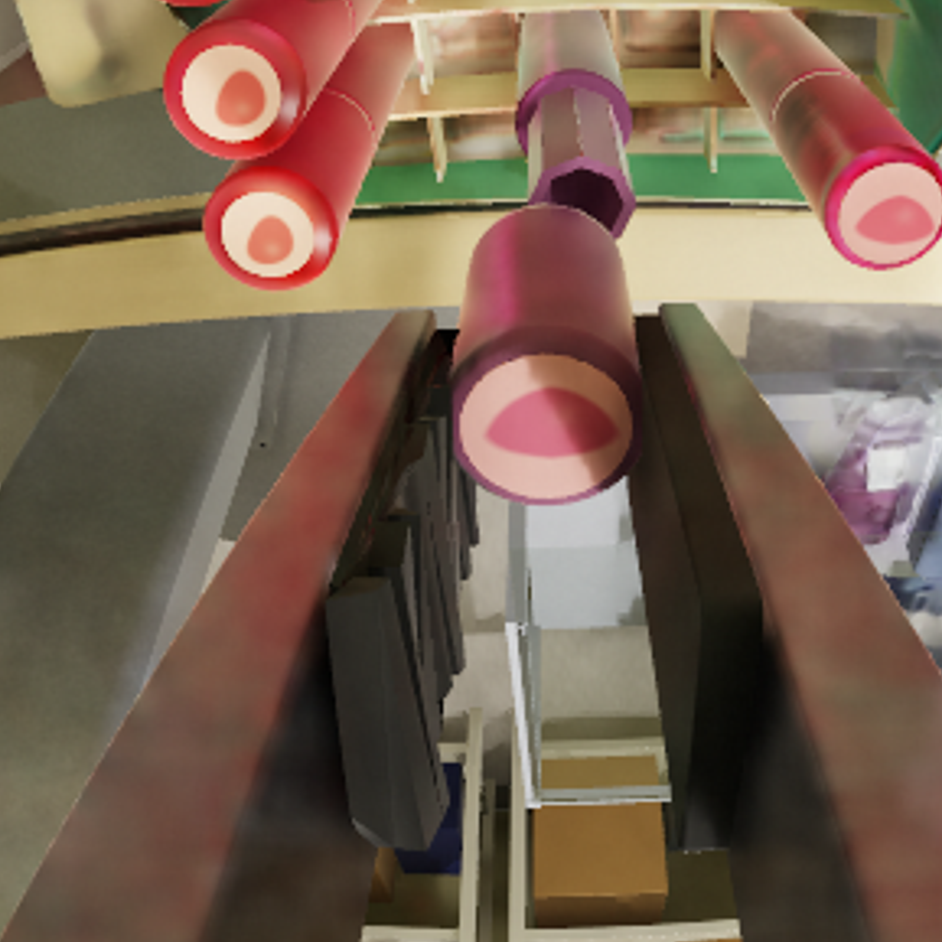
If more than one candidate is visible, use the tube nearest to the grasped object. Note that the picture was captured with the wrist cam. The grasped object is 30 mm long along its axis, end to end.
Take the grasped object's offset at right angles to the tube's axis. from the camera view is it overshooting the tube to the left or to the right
to the left
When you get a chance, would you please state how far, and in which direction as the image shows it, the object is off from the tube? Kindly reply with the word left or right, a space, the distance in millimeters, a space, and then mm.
left 4.5 mm
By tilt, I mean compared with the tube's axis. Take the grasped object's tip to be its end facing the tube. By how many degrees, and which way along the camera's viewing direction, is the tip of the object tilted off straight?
6° away from the camera
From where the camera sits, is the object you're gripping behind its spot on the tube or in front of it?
Behind
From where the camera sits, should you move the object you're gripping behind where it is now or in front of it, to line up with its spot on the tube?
In front
